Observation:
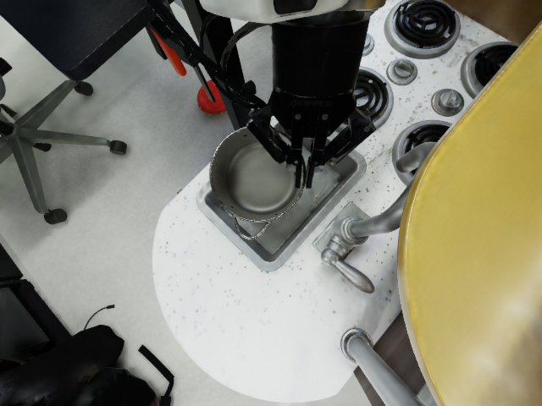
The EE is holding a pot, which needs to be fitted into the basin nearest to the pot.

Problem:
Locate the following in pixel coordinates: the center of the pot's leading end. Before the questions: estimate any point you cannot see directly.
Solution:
(262, 177)

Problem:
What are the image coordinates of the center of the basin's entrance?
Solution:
(281, 182)

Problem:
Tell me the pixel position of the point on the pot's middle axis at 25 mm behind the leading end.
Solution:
(260, 176)

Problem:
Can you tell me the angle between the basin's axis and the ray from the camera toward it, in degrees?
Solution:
17.2

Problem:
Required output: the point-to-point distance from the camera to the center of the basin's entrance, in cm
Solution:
38.9 cm

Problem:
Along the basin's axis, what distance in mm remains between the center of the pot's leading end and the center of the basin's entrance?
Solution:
Hard to tell from this far: probably 17 to 57 mm. A closer look would settle it.

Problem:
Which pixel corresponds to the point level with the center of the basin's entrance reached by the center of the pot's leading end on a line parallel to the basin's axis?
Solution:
(263, 182)

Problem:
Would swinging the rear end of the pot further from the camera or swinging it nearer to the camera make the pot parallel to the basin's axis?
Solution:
Further

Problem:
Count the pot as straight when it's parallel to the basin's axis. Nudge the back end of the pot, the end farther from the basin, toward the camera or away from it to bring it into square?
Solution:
Away from it

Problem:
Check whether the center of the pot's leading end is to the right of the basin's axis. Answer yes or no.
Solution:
No

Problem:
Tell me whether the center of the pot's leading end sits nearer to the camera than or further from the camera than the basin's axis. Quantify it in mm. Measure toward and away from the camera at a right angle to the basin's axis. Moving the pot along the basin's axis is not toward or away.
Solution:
6 mm further

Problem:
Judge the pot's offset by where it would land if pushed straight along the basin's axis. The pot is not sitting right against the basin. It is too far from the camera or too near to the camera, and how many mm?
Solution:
Too far from the camera, by 6 mm.

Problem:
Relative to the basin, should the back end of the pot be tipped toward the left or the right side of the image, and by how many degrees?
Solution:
Toward the right side, 3.3 degrees
